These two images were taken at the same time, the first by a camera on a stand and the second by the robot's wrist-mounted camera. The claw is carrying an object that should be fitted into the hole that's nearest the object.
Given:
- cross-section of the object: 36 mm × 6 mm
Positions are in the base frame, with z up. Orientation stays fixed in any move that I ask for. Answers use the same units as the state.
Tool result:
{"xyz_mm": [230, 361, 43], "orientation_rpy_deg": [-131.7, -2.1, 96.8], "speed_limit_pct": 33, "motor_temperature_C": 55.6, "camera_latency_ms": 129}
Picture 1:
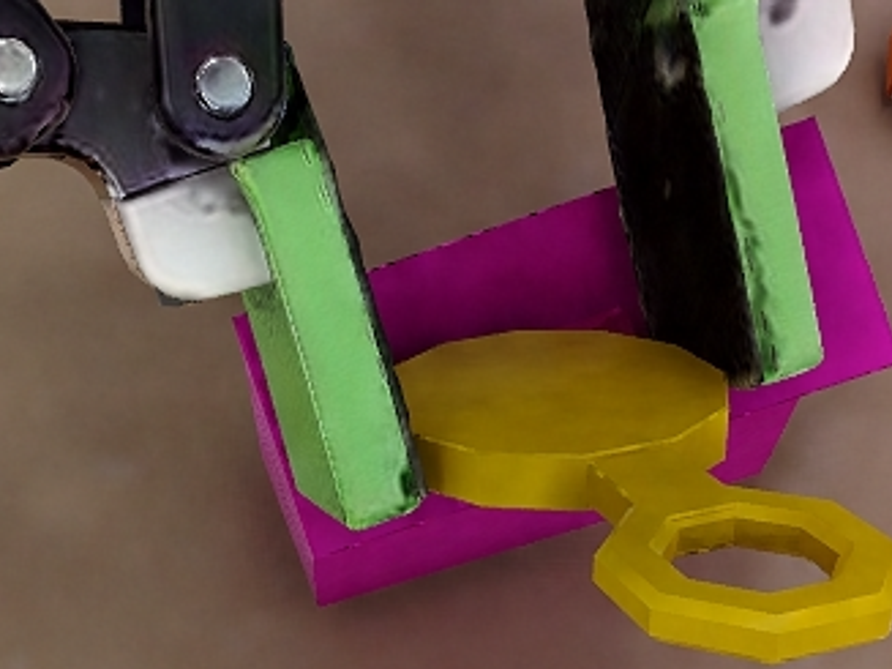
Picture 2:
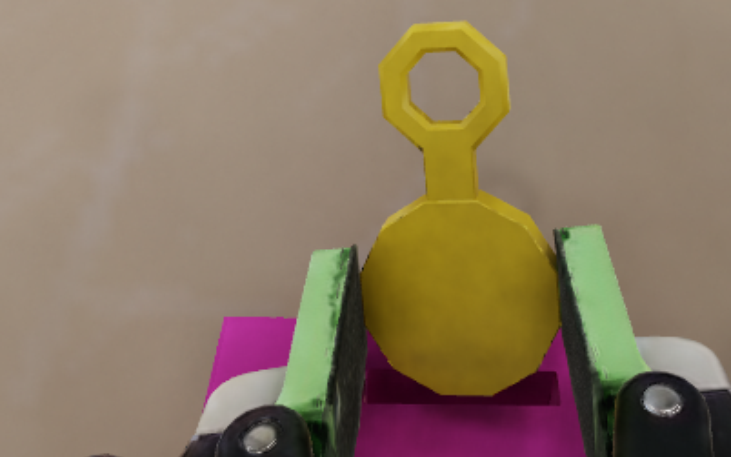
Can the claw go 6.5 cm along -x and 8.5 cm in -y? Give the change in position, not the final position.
[-65, -85, 0]
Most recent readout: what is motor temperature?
55.6 C
